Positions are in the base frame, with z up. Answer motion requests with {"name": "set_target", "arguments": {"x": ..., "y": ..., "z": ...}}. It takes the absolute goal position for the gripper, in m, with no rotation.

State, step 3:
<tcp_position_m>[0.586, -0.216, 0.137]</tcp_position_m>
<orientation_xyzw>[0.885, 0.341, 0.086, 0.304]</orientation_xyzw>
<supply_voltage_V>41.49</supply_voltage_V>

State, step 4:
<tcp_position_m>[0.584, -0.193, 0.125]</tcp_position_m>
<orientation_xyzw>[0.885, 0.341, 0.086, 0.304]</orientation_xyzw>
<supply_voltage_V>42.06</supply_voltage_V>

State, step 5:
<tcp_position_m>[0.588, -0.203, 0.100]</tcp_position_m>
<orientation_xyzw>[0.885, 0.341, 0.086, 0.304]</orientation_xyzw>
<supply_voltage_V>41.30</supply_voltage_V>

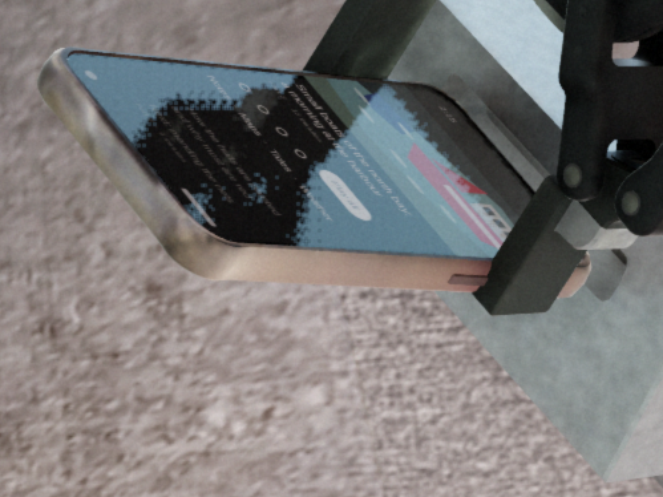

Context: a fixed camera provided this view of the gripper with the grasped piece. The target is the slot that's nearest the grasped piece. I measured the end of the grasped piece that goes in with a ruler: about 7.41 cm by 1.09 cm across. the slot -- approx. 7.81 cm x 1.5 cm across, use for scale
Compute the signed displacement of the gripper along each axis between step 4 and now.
[0.004, -0.010, -0.025]
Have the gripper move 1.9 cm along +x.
{"name": "set_target", "arguments": {"x": 0.607, "y": -0.203, "z": 0.100}}
